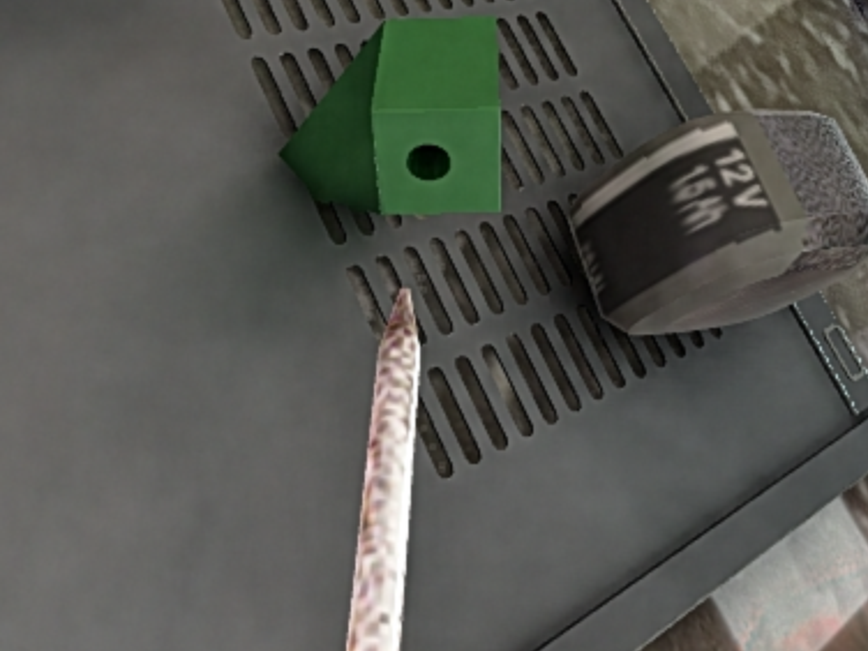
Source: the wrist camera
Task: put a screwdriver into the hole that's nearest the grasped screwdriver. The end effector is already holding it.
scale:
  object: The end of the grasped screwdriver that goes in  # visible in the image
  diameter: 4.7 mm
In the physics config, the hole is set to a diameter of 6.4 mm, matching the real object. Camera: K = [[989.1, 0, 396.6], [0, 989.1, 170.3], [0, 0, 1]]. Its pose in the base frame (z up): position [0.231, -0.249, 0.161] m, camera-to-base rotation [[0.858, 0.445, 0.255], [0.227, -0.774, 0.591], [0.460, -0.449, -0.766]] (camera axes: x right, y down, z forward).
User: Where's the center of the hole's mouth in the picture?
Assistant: (428, 162)
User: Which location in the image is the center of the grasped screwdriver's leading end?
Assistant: (404, 290)
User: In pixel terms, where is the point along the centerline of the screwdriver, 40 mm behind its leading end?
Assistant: (374, 619)
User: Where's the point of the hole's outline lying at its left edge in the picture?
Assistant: (406, 161)
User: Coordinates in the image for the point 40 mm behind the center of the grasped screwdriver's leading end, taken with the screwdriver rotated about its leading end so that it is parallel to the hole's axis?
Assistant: (379, 596)
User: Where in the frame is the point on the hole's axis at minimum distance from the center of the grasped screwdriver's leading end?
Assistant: (420, 289)
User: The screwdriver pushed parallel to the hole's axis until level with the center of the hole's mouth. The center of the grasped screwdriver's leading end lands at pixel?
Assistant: (415, 164)
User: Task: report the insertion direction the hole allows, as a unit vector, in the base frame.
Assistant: [0.00, 0.94, -0.33]
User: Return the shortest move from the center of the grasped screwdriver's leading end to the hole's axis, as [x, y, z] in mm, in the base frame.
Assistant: [1.5, 0.4, 1.2]
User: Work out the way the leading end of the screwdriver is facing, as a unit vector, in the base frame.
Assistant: [-0.04, 0.97, -0.23]
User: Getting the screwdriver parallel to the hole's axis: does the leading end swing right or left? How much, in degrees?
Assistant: left, 0.5°
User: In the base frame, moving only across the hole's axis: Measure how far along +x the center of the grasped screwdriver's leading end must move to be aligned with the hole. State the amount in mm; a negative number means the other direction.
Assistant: 1.5
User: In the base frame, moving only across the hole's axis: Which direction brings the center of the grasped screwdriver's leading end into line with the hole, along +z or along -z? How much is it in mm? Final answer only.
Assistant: +z, 1.2 mm
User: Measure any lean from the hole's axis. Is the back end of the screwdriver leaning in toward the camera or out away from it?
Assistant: away
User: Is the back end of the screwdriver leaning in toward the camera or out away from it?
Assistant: away
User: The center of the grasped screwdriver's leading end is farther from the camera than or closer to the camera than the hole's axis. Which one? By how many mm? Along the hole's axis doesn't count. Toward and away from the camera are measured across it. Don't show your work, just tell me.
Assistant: farther, 0.4 mm
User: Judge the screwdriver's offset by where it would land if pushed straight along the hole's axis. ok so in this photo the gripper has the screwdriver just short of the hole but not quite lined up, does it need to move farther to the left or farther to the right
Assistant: farther to the right
